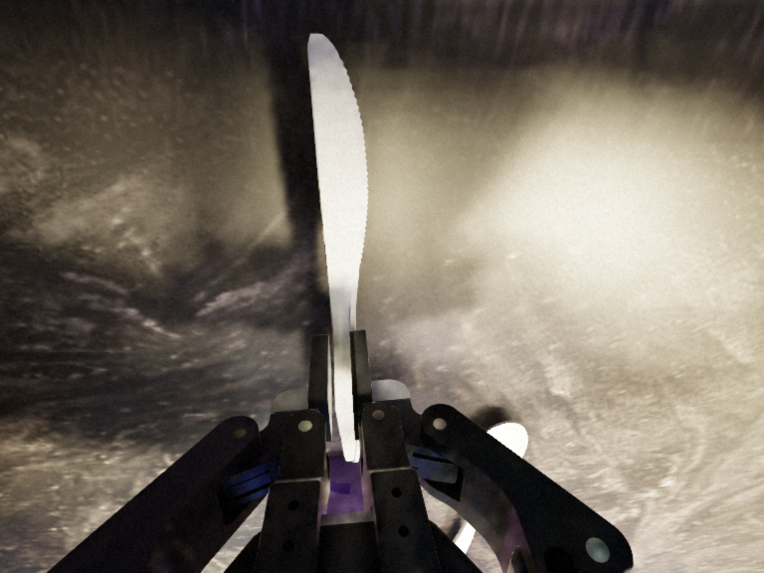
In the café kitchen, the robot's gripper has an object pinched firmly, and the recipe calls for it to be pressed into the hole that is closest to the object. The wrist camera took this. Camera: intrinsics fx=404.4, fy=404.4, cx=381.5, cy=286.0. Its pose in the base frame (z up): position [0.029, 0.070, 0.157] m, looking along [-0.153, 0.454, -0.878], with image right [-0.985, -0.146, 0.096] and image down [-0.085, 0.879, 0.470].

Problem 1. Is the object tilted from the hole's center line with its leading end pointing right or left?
right

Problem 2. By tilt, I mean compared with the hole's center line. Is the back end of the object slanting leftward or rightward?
It slants leftward.

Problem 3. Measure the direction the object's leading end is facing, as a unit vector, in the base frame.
[-0.14, 0.99, -0.01]

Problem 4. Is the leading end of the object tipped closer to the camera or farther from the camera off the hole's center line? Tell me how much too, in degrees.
2° farther

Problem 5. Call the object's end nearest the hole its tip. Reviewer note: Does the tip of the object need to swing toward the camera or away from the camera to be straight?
The tip needs to swing 2° toward the camera.

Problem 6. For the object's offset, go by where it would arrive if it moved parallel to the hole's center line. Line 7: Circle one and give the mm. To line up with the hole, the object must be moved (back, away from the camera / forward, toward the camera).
Back, away from the camera, 0.9 mm

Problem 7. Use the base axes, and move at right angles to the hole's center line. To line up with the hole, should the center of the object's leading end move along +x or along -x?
+x

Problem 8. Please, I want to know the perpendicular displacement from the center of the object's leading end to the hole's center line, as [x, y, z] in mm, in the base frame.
[4.1, 0.0, -1.5]

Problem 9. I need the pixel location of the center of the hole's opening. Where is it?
(339, 488)

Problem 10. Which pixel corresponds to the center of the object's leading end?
(352, 459)

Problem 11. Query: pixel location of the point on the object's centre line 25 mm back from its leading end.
(350, 423)

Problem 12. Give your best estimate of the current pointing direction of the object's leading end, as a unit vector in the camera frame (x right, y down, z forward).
[-0.01, 0.88, 0.48]

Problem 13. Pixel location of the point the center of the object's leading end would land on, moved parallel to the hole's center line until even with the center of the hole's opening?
(346, 491)

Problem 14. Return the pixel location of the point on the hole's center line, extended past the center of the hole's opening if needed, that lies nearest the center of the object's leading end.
(343, 457)
